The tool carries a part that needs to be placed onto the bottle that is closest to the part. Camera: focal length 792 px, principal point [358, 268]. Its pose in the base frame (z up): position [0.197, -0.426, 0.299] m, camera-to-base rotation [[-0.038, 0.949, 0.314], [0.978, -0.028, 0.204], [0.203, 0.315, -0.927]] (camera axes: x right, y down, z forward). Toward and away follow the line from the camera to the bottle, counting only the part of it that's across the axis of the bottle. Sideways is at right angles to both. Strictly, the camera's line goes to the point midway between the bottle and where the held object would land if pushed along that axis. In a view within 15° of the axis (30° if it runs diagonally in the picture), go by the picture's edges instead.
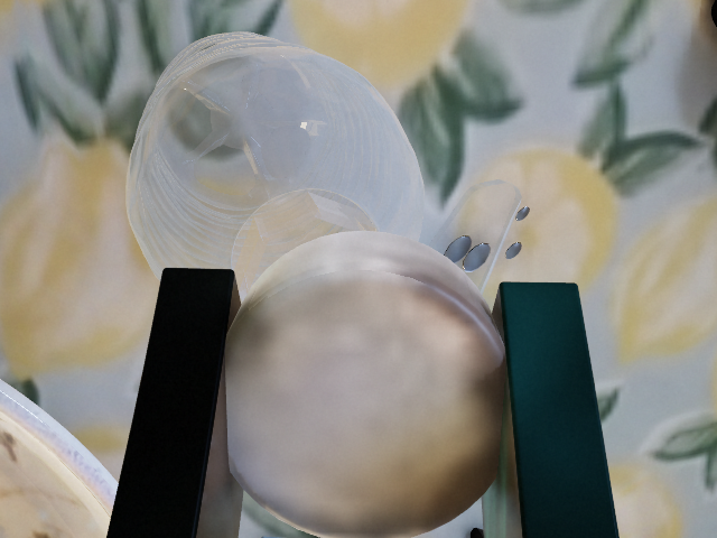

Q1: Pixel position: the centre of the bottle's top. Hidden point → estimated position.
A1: [320, 287]
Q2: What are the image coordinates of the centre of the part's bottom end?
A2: [365, 355]
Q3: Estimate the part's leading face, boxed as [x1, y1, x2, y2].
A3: [233, 227, 498, 472]
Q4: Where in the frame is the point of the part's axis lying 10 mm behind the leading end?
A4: [364, 398]
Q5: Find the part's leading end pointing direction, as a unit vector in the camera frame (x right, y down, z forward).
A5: [0.02, -0.30, 0.95]
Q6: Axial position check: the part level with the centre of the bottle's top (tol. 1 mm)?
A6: no
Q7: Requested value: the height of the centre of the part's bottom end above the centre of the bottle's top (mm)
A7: 30.8 mm
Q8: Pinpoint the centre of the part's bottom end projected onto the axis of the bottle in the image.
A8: [365, 382]
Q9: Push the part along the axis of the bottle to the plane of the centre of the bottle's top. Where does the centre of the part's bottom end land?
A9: [319, 265]
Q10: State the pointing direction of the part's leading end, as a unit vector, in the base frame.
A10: [0.02, 0.22, -0.97]
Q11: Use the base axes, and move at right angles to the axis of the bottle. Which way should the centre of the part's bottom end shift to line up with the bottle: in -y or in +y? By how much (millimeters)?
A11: +y, 0.1 mm
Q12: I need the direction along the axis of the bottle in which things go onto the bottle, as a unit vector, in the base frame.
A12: [0.00, 0.00, -1.00]
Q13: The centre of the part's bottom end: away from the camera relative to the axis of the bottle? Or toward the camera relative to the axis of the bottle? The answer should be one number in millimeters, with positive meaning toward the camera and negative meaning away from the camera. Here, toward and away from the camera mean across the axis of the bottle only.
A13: 2.9
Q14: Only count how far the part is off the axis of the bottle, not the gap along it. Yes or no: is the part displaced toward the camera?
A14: Yes
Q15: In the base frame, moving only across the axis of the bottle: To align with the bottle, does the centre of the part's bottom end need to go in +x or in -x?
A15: +x
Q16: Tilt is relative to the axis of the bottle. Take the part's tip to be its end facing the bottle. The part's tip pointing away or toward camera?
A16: away
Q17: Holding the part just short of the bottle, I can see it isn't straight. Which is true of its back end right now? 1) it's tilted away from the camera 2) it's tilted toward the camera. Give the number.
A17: 2
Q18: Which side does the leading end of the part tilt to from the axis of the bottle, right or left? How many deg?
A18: right, 11°
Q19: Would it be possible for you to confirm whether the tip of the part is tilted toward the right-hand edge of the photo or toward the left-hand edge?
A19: It is tilted toward the right-hand edge.
